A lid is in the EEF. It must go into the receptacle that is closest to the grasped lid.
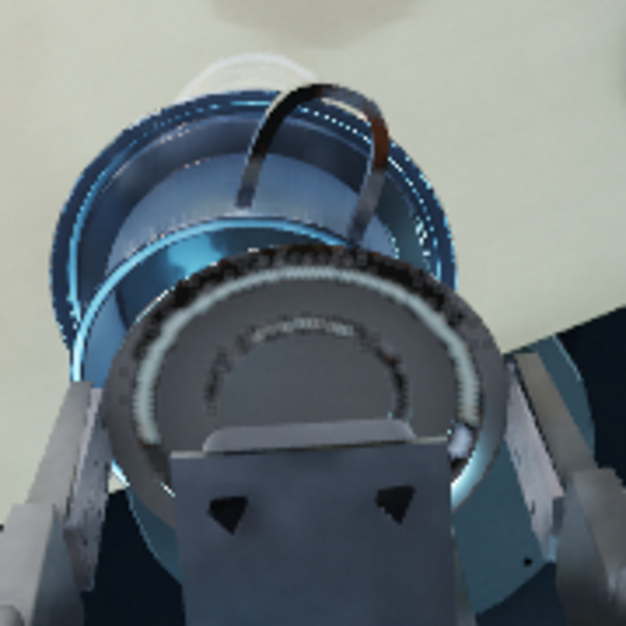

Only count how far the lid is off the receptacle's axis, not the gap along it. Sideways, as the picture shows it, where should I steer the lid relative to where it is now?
Further left
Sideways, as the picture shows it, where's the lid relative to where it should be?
Too far right
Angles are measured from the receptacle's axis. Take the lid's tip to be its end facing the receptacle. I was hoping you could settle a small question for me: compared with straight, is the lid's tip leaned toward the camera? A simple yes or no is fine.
Yes
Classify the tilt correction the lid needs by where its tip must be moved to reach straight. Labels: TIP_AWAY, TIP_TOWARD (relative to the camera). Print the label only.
TIP_AWAY
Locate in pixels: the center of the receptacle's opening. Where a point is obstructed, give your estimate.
[251, 386]
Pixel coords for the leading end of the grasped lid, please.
[306, 400]
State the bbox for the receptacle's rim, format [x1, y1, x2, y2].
[84, 229, 420, 520]
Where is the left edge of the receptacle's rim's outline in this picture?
[83, 388]
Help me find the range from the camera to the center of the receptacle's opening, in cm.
20.4 cm
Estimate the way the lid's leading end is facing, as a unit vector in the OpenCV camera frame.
[-0.07, -0.36, 0.93]
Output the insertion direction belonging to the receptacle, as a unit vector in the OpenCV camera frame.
[-0.08, -0.26, 0.96]
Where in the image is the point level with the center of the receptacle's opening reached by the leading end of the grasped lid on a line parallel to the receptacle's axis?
[305, 384]
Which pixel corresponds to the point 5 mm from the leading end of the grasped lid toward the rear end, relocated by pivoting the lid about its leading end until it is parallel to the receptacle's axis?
[307, 413]
